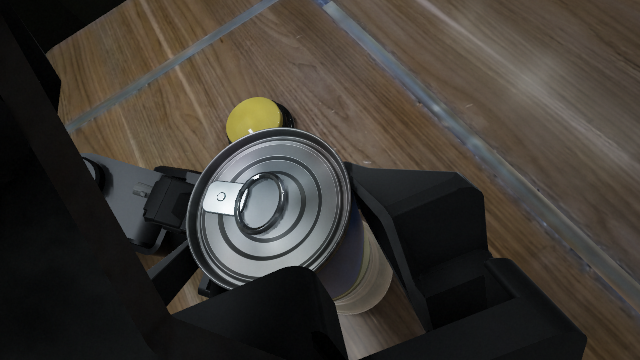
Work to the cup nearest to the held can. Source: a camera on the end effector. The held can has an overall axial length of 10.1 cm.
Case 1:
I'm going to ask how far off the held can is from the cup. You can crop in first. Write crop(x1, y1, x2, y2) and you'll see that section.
crop(240, 160, 420, 340)
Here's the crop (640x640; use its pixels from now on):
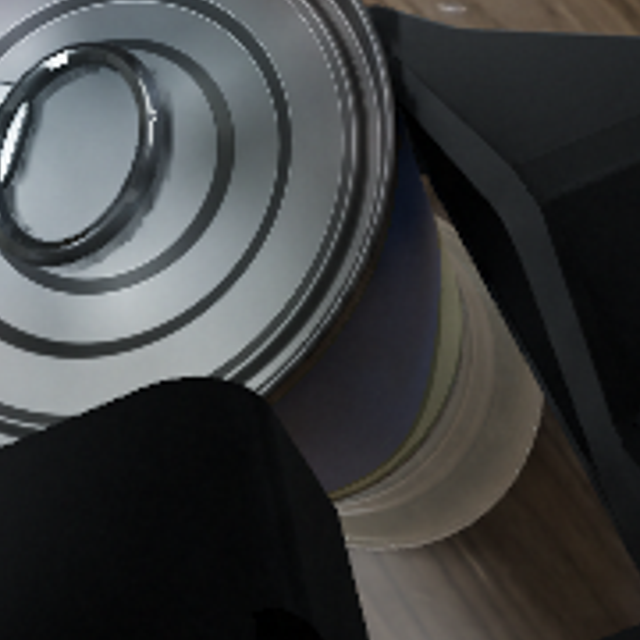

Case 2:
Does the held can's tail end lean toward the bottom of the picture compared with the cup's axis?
no

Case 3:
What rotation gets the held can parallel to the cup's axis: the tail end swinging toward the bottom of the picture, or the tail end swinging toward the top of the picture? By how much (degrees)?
down, 5 deg

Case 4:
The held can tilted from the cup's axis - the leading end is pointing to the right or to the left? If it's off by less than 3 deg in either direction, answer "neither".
neither

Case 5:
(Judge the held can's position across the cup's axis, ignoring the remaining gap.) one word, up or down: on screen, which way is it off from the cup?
up

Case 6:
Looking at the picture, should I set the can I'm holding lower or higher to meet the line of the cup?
lower
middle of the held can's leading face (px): (295, 325)
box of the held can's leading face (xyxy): [138, 167, 464, 507]
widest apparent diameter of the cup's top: 307 px
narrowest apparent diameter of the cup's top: 290 px
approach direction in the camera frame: [0.21, 0.34, 0.92]
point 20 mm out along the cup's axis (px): (293, 327)
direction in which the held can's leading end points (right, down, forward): [0.23, 0.41, 0.88]

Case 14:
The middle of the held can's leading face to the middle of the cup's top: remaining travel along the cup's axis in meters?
Can't tell exactly when looking along the axis: probably 0.000 to 0.014 m. A look from the side would help.
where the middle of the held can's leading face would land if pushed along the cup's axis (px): (302, 329)
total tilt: 5 deg
